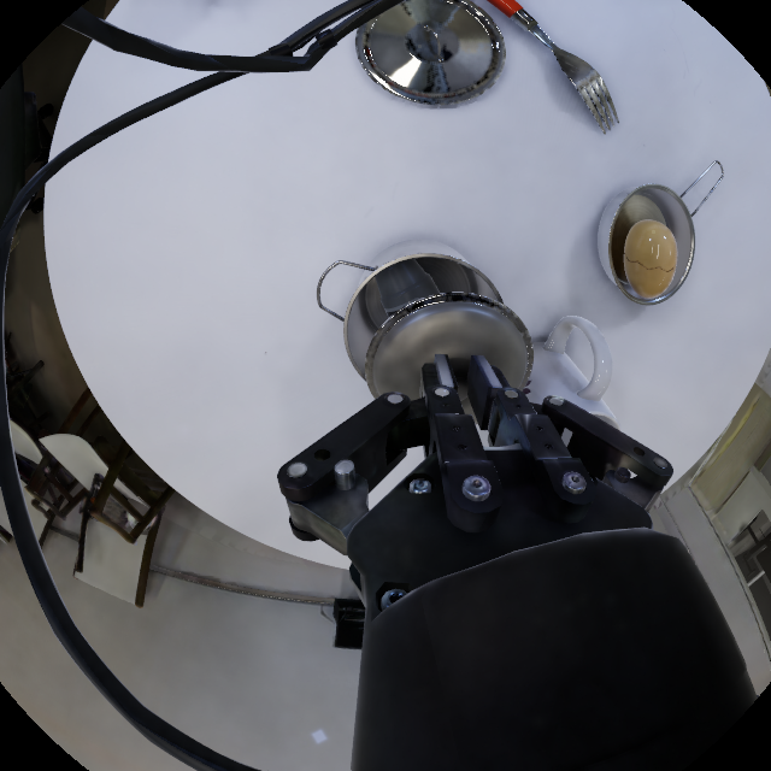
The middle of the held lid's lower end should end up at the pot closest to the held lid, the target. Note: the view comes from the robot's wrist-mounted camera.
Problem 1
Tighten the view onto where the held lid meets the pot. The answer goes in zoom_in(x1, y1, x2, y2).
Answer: zoom_in(240, 120, 630, 510)
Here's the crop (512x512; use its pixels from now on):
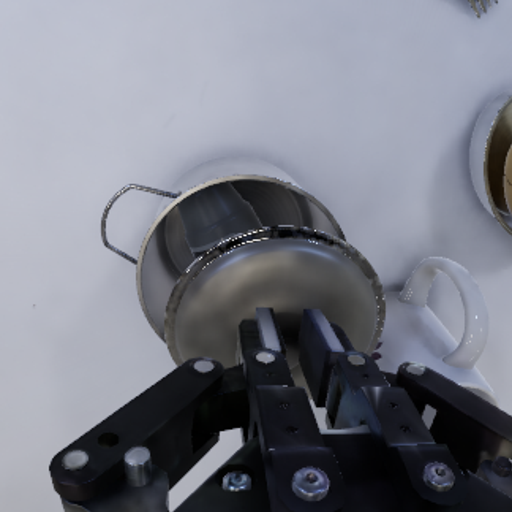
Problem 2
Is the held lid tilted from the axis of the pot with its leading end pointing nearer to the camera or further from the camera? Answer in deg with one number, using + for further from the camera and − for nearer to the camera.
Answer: -6.2
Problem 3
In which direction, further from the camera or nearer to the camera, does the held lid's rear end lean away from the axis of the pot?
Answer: Further
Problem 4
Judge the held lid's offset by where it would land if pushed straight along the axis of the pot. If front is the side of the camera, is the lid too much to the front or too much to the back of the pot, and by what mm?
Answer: Too much to the back, 18.2 mm.
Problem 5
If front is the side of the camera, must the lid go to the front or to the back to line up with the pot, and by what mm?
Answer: To the front, 18.2 mm.
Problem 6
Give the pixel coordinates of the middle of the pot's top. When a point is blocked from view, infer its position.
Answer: [245, 283]
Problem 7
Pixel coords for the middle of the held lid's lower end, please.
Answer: [277, 329]
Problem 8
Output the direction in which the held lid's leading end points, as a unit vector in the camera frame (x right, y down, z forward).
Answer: [0.03, -0.64, 0.76]
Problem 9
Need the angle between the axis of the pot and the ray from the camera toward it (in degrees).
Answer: 25.7
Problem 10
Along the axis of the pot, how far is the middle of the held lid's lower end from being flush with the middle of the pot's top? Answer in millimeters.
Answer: 13.2 mm
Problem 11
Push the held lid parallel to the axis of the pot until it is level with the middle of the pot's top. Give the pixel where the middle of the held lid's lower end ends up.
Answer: [273, 314]
